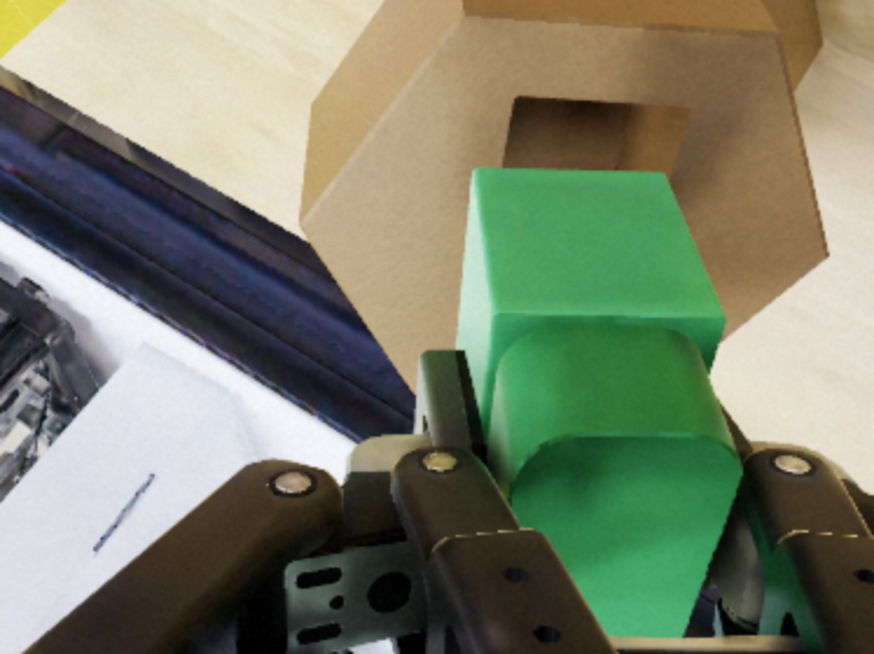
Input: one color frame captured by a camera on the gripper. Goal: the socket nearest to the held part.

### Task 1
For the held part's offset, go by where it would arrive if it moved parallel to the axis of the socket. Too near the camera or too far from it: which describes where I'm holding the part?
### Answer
Too near the camera.

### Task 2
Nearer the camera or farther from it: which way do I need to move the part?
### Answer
Farther from it.

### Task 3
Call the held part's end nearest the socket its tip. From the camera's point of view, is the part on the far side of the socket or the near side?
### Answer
The near side

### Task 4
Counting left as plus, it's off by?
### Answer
7 mm

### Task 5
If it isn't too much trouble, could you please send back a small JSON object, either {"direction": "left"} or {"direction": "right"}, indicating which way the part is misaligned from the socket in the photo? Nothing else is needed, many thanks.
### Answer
{"direction": "left"}

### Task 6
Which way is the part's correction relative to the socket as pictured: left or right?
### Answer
Right

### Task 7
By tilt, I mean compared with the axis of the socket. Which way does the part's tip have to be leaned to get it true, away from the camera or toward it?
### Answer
Toward

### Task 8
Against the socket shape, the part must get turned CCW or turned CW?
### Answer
CW

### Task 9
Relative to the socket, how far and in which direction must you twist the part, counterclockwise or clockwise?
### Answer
Twist it 2° clockwise.

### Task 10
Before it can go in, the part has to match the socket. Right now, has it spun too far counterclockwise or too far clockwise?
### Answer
counterclockwise
